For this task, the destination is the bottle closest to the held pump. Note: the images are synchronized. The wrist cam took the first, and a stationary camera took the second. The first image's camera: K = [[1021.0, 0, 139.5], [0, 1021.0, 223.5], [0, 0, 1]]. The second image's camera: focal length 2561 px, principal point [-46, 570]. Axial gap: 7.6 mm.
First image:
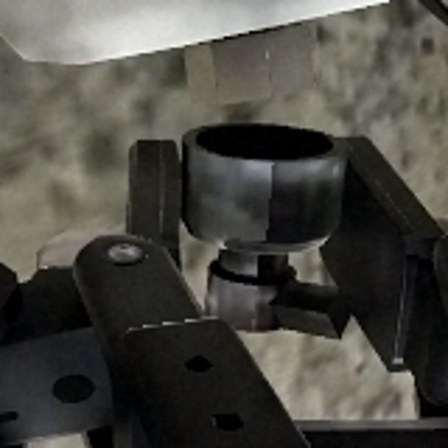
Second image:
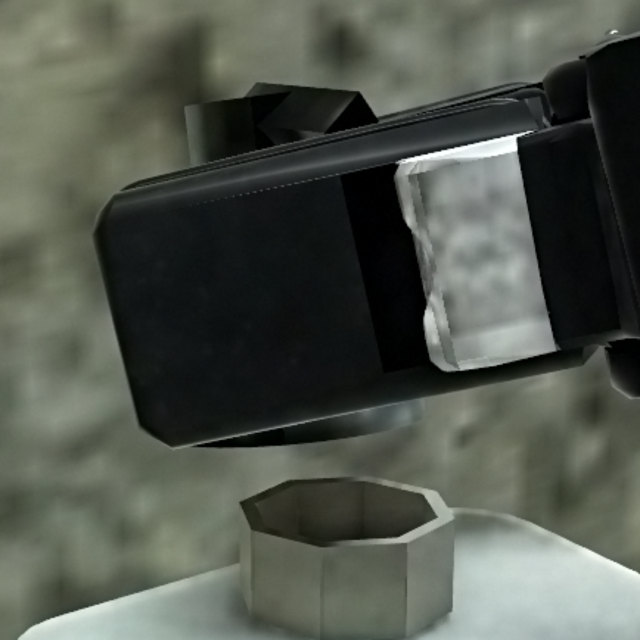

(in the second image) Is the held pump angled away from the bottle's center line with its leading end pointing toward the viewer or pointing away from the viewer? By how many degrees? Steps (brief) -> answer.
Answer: If it were straight, the held pump would be seen about 72° from end-on
It's seen about 85° from end-on
Its rear end leans 85 - 72 = 13° away from the viewer, so its leading end points toward the viewer
Answer: Toward, 13°

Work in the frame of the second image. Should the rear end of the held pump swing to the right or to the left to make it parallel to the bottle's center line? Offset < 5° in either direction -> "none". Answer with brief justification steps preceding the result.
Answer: Leading end at [294, 432]
30 mm back along its center line: [255, 100]
If it were straight, that would be at [295, 103]
The difference has a component of 42.0 px to the left
At about 11.45 px/mm, that's 42.0 / 11.45 = 3.7 mm
Its rear end leans asin(3.7 / 30) = 7° that way, so its leading end points to the right
Answer: Right
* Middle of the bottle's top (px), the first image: [257, 92]
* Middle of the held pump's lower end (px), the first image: [264, 137]
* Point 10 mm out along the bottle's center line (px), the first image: [266, 158]
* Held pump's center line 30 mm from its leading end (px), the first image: [248, 312]
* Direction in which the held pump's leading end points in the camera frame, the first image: [0.04, -0.93, -0.36]
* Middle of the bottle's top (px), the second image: [345, 510]
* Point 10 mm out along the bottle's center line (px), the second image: [346, 406]
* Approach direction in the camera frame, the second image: [0.05, 0.93, 0.36]
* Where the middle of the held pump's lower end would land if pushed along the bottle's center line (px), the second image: [294, 510]
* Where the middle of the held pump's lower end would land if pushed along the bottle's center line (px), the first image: [257, 89]
